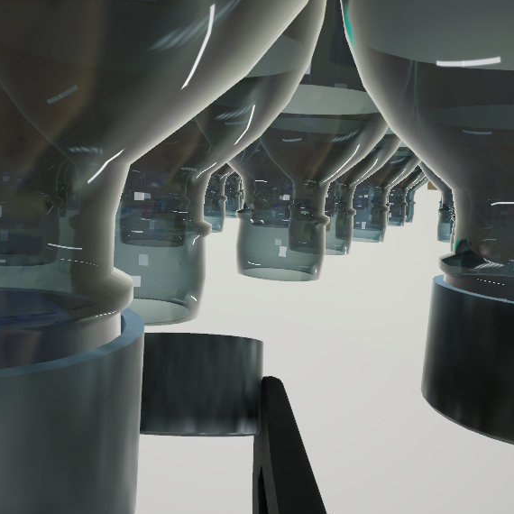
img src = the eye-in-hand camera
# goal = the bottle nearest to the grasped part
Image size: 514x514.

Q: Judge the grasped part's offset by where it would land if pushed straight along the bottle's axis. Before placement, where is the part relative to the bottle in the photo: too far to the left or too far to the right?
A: It's too far to the right.

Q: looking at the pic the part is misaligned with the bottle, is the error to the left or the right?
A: to the right

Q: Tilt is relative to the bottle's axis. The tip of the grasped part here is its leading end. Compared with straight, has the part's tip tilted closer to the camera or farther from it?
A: Farther from the camera.

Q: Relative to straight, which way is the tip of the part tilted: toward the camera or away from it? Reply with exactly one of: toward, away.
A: away

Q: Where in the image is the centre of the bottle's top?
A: [137, 309]

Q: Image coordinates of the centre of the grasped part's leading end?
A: [191, 340]

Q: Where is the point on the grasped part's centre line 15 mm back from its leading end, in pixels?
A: [187, 420]

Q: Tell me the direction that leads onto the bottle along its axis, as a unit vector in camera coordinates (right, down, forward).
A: [0.07, -0.99, -0.12]

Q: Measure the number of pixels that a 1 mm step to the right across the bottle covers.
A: 5.3

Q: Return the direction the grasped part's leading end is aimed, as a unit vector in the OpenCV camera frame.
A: [0.03, -0.97, 0.24]

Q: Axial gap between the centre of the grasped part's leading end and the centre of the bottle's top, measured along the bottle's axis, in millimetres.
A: 5.5 mm

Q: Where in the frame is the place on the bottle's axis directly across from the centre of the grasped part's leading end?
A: [136, 337]

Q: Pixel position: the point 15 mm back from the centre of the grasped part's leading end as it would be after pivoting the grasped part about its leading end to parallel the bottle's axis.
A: [187, 414]

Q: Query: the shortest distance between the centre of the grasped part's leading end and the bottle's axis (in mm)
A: 10.8 mm
